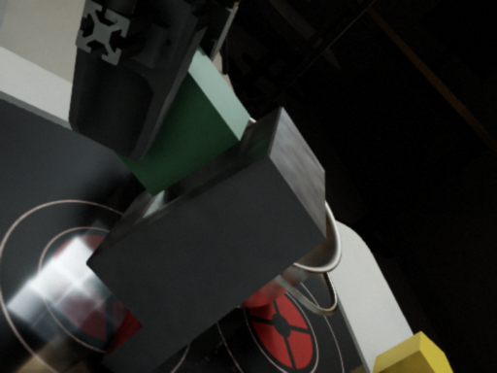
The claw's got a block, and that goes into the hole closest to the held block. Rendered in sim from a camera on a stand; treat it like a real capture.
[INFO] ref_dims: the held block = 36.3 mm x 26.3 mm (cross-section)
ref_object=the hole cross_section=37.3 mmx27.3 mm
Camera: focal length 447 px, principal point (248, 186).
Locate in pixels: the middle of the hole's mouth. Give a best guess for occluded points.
(195, 174)
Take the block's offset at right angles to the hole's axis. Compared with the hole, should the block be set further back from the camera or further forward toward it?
Further forward
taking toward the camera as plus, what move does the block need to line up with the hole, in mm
+3 mm
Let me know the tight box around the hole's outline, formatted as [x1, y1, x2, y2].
[141, 134, 245, 218]
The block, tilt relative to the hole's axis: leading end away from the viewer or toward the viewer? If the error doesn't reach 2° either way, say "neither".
neither
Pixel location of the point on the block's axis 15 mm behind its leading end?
(176, 120)
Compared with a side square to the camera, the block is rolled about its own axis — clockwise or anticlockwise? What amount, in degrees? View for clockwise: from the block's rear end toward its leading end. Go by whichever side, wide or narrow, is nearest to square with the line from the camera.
Clockwise, 23°
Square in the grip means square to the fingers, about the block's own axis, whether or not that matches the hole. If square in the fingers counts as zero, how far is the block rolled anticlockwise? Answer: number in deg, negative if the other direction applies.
2
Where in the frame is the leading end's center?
(203, 155)
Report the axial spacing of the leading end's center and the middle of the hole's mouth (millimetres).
3 mm
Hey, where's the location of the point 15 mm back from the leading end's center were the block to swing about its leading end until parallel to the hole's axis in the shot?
(177, 120)
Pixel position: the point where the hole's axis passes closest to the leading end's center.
(189, 167)
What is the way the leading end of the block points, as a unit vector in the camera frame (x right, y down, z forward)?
[0.58, 0.76, 0.29]
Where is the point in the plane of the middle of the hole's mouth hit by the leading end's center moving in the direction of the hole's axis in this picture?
(209, 162)
